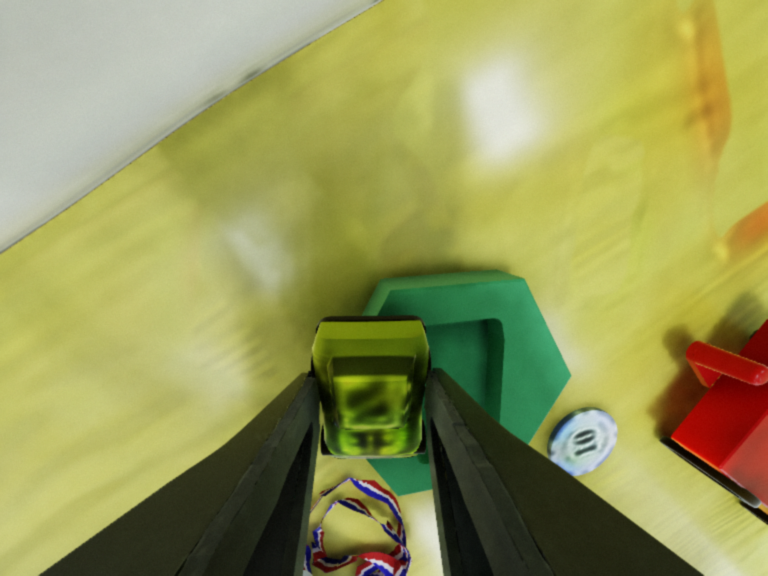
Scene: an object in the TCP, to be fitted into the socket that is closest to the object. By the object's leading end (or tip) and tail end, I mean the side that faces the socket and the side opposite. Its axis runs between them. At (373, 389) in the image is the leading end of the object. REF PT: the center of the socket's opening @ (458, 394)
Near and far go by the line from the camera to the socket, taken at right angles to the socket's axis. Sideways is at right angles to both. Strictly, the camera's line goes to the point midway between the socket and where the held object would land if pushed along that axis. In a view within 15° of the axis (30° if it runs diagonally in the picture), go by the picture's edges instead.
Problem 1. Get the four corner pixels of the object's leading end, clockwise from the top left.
(313, 314), (428, 313), (420, 448), (328, 450)

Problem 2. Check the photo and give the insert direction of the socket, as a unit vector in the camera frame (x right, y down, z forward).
[-0.19, -0.23, 0.95]

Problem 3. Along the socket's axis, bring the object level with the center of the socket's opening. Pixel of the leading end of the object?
(369, 377)

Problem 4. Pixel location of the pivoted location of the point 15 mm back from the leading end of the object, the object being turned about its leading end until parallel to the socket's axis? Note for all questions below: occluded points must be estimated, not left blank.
(381, 417)

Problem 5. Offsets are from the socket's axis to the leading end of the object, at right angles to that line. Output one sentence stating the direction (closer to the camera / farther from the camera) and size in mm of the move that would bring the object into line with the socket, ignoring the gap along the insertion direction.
Move it 25.3 mm farther from the camera.

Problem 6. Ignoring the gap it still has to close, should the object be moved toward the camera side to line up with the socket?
No

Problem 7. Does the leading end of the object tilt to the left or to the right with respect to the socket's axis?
Right

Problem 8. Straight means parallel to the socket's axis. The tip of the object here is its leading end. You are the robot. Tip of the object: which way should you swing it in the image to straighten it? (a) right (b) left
b

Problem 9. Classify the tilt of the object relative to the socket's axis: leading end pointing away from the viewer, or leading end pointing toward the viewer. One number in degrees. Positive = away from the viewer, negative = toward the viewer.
-5

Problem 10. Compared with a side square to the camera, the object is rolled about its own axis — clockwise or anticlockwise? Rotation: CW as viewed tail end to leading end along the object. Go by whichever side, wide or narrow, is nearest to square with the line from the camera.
Anticlockwise
